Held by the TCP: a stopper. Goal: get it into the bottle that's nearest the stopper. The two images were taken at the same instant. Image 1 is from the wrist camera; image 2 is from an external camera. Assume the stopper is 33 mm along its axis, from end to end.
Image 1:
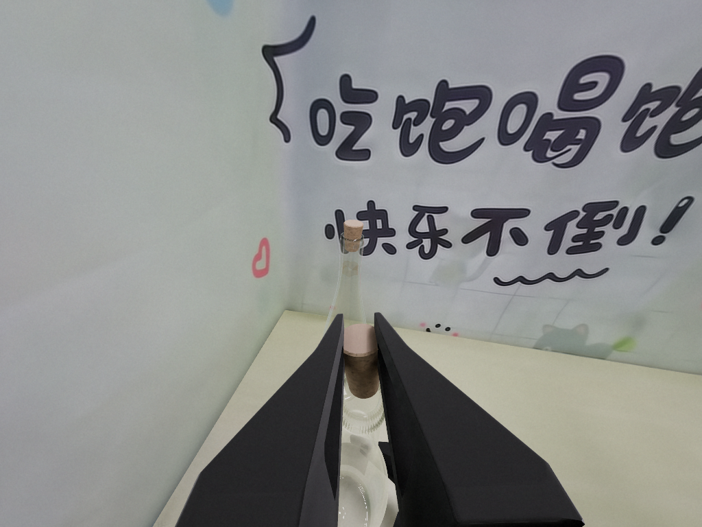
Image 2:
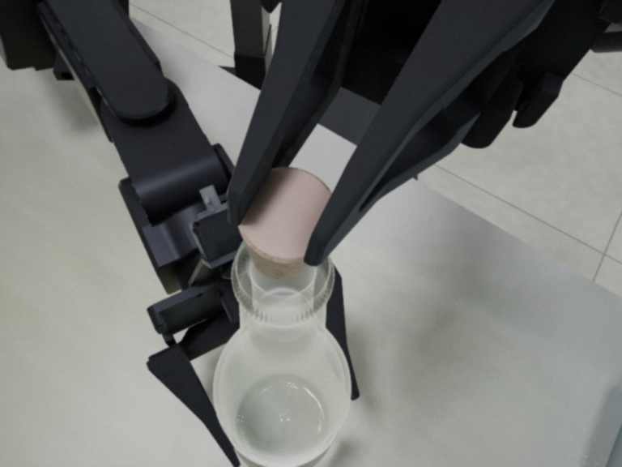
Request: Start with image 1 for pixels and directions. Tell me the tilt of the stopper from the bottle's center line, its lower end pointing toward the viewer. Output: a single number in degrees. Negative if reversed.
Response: 7
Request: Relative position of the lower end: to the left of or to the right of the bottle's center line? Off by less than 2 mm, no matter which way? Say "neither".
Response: neither
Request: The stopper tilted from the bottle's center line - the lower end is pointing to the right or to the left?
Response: right
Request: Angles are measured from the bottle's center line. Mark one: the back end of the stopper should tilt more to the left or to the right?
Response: right
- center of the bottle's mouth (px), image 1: (361, 391)
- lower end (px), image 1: (363, 385)
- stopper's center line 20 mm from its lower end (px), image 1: (361, 357)
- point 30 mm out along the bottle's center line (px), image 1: (367, 358)
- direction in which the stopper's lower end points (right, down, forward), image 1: [0.09, 0.92, 0.38]
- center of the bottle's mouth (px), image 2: (283, 260)
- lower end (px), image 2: (280, 251)
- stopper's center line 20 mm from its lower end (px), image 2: (284, 230)
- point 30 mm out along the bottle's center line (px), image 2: (283, 205)
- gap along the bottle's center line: 6 mm
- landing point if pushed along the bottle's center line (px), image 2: (280, 260)
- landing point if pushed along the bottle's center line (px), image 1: (363, 390)
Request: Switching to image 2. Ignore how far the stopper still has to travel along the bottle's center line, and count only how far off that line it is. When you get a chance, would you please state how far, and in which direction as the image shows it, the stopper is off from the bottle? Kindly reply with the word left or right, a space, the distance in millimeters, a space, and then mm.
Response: left 1 mm
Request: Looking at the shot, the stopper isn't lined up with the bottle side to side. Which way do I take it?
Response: Right
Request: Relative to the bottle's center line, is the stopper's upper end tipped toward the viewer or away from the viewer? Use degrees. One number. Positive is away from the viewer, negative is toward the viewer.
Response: -12
